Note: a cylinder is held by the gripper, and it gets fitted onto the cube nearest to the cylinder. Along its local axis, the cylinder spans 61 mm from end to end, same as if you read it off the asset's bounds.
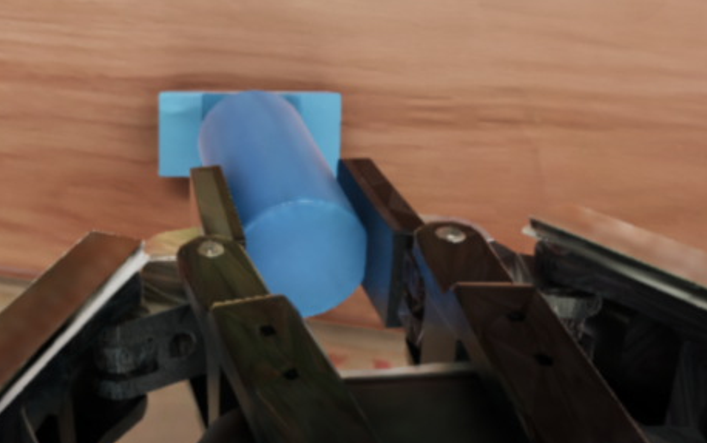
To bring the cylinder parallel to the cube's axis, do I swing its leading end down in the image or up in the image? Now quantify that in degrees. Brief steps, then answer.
Leading end at (250, 138)
50 mm back along its center line: (287, 233)
If it were straight, that would be at (257, 156)
The difference has a component of 79.8 px down in the image
At about 4.56 px/mm, that's 79.8 / 4.56 = 17.5 mm
Its rear end leans asin(17.5 / 50) = 20° that way, so its leading end points up in the image
Final answer: 20 degrees down
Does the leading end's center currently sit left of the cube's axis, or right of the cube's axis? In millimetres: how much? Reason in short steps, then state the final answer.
Leading end at (250, 138), cube at (250, 145)
Gap along the axis ≈ 7.0 mm
Pushed straight on, it lands at (249, 136)
Its miss has a component of 0.9 px left
Scale that way ≈ 3.46 px/mm
Offset = 0.9 / 3.46 = 0.3 mm
Final answer: 0.3 mm left
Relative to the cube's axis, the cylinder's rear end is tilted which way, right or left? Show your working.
Leading end at (250, 138)
50 mm back along its center line: (287, 233)
If it were straight, that would be at (257, 156)
The difference has a component of 32.9 px right
At about 4.67 px/mm, that's 32.9 / 4.67 = 7.0 mm
Its rear end leans asin(7.0 / 50) = 8° that way, so its leading end points left
Final answer: Right
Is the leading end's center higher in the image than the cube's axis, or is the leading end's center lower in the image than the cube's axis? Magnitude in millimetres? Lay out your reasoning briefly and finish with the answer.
Leading end at (250, 138), cube at (250, 145)
Gap along the axis ≈ 7.0 mm
Pushed straight on, it lands at (249, 136)
Its miss has a component of 8.8 px up in the image
Scale that way ≈ 3.41 px/mm
Offset = 8.8 / 3.41 = 2.6 mm
Final answer: 2.6 mm higher
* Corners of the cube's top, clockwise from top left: (201, 92), (303, 94), (299, 198), (199, 195)
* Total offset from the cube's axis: 2.6 mm
